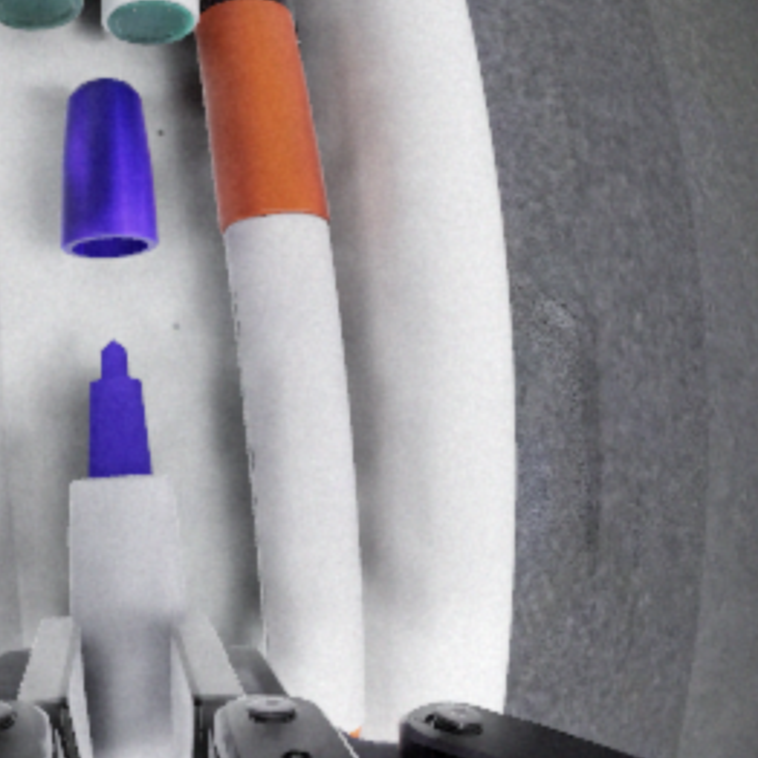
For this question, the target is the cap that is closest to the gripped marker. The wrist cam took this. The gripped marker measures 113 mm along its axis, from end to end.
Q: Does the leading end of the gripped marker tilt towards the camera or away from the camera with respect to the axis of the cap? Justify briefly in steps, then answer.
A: If it were straight, the gripped marker would be seen about 82° from end-on
It's seen about 76° from end-on
Its back end leans 82 - 76 = 6° towards the camera, so its leading end points away from the camera
=> Away
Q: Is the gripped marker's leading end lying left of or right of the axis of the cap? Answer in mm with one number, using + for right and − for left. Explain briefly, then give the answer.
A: Leading end at (113, 338), cap at (109, 247)
Gap along the axis ≈ 14.7 mm
Pushed straight in, it lands at (108, 248)
Its miss has a component of 1.1 px left
Scale that way ≈ 6.43 px/mm
Offset = 1.1 / 6.43 = 0.2 mm
=> -0.2
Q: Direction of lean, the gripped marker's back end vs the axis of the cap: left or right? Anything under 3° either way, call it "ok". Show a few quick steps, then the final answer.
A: Leading end at (113, 338)
50 mm back along its center line: (132, 659)
If it were straight, that would be at (130, 652)
The difference has a component of 0.8 px right
At about 6.29 px/mm, that's 0.8 / 6.29 = 0.1 mm
Its back end leans asin(0.1 / 50) = 0° that way
=> ok
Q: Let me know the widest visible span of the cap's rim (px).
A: 76
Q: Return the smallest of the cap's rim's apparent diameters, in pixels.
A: 19
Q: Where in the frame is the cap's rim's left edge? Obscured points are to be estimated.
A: (71, 250)
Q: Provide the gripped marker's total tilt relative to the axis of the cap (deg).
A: 6
